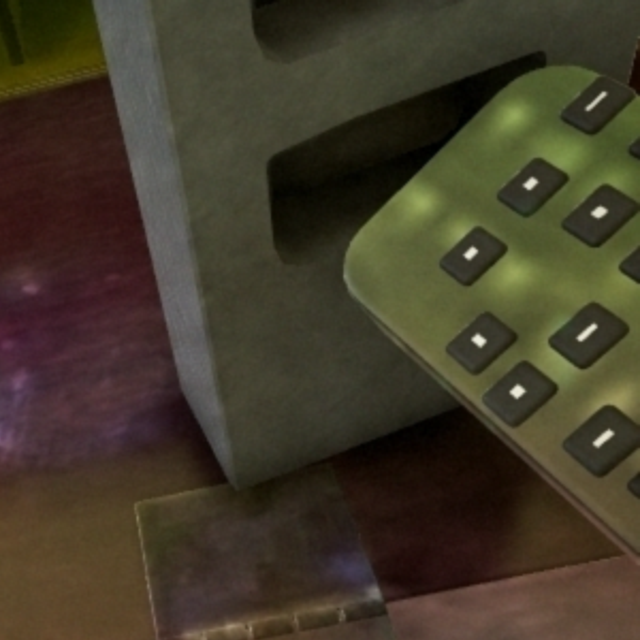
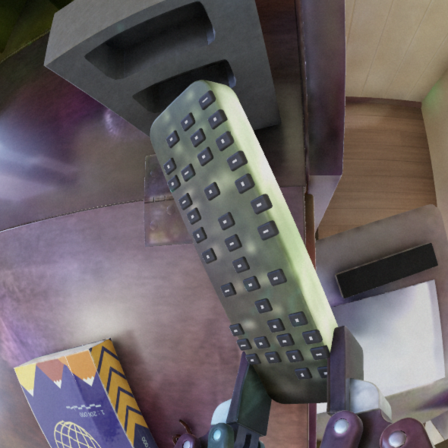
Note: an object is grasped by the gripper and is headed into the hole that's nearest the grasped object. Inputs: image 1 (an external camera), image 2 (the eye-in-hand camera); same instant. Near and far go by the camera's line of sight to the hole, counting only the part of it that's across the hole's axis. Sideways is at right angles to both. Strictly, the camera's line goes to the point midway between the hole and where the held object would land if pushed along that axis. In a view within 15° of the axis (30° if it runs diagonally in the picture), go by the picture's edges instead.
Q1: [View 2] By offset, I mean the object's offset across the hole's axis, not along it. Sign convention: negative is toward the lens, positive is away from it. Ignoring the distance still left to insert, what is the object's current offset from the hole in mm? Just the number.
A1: -2.2
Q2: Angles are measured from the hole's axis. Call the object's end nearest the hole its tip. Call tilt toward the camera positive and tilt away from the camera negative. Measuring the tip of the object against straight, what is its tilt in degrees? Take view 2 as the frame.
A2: +3°
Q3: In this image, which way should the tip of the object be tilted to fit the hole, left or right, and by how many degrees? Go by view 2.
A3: Right, 12 degrees
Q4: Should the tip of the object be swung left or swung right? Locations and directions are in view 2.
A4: It should be swung right.
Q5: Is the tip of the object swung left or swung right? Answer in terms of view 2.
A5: It's swung left.
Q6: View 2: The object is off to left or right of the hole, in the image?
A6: Left
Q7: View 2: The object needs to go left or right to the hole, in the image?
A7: Right
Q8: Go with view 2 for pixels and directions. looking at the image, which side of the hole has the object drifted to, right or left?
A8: left
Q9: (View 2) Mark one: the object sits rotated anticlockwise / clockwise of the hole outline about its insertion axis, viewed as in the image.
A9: anticlockwise
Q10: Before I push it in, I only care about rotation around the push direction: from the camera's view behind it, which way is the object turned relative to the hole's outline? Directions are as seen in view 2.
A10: Counterclockwise
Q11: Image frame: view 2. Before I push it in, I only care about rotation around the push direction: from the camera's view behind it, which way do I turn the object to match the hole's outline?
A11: Clockwise
